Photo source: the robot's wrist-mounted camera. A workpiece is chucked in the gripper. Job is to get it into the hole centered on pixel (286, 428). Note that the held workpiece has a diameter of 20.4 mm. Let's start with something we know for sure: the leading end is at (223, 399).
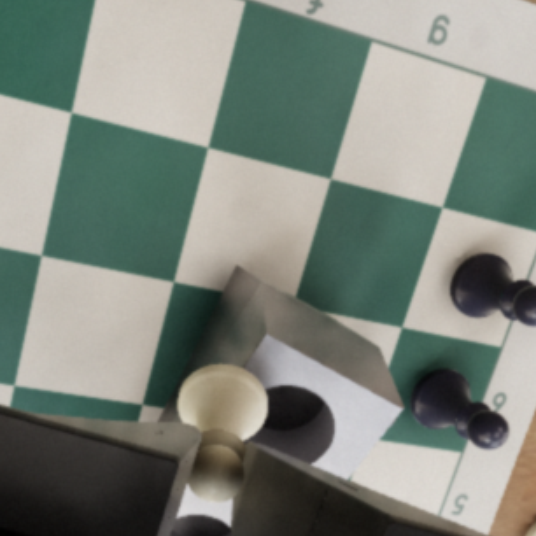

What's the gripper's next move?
Swing the workpiece's tail end 3 degrees right and 7 degrees closer to the camera, pivoting on its leading end. Move the workpiece 14.4 mm right and 8.9 mm farther from the camera. Then guide it straight in.
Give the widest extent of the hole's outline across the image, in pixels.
97 px
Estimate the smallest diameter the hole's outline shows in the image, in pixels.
84 px
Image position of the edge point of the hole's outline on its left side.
(237, 429)
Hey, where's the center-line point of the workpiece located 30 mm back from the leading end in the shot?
(214, 484)
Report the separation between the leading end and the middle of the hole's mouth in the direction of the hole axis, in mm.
1.7 mm
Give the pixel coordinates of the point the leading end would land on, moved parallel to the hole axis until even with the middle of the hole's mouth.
(223, 396)
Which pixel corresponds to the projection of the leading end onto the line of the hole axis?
(286, 432)
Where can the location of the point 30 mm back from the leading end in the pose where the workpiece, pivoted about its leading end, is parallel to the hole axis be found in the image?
(219, 468)
